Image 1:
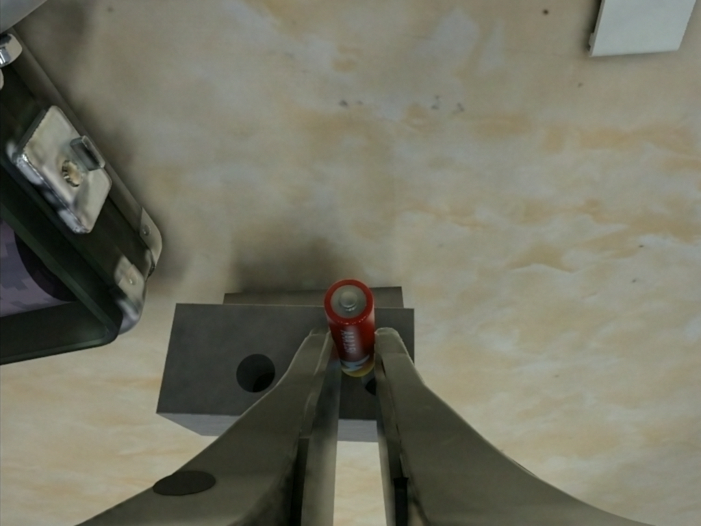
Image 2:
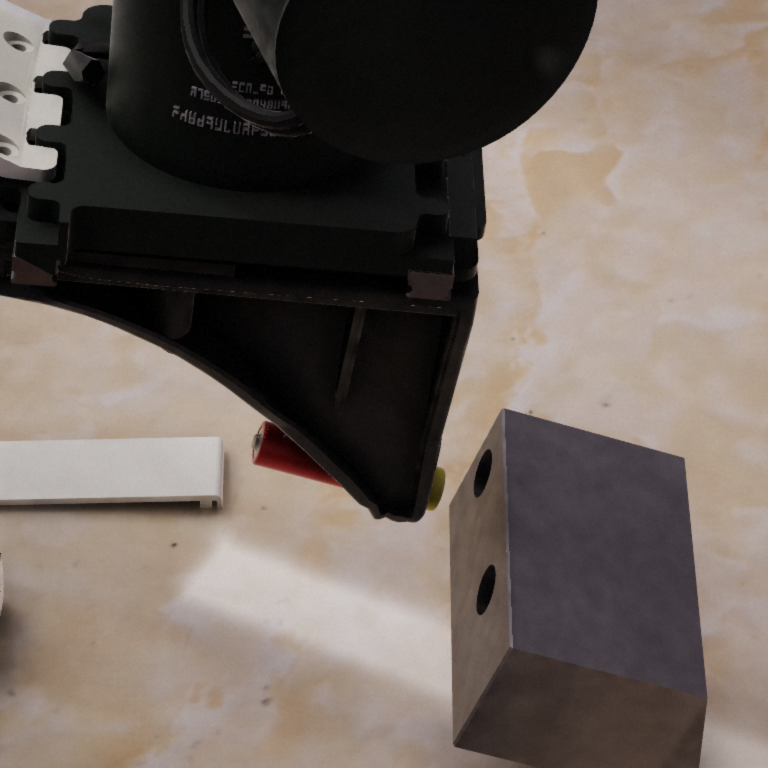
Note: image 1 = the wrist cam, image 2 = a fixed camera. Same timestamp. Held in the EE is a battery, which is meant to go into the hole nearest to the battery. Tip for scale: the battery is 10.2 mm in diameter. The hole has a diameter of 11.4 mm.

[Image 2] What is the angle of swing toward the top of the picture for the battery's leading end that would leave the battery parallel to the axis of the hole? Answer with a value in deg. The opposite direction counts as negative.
0
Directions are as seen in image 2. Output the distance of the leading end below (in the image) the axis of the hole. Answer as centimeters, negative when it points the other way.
0.6
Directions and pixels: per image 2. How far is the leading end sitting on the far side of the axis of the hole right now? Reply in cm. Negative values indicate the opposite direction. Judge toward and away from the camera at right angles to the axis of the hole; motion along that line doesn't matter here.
-0.3
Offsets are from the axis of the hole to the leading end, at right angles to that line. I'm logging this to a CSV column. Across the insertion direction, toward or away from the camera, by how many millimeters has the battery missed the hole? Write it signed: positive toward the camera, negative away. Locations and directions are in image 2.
3
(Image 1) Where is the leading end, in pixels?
[356, 358]
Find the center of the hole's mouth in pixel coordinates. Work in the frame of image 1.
[381, 376]
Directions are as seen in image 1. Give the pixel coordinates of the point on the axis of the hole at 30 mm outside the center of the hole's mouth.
[380, 346]
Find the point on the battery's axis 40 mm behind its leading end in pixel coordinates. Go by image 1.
[349, 306]
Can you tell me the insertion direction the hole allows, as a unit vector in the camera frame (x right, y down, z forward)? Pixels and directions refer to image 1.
[0.05, 0.42, 0.91]
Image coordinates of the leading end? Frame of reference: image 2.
[439, 490]
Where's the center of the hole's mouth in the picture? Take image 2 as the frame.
[482, 473]
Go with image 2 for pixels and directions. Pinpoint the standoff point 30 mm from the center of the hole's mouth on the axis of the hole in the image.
[358, 439]
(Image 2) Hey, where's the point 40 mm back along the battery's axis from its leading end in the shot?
[271, 445]
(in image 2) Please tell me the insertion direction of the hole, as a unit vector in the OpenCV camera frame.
[0.94, 0.26, 0.23]
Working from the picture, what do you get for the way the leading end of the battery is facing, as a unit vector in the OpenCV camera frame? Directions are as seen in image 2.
[0.94, 0.26, 0.23]
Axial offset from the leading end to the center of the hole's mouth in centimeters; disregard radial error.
1.0 cm
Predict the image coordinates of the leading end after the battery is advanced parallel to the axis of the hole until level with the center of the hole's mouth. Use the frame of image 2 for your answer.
[479, 501]
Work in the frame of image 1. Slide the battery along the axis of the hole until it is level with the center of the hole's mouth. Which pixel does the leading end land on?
[358, 367]
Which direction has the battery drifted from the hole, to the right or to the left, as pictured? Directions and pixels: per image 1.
It has drifted to the left.
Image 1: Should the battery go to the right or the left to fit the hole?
It should go to the right.
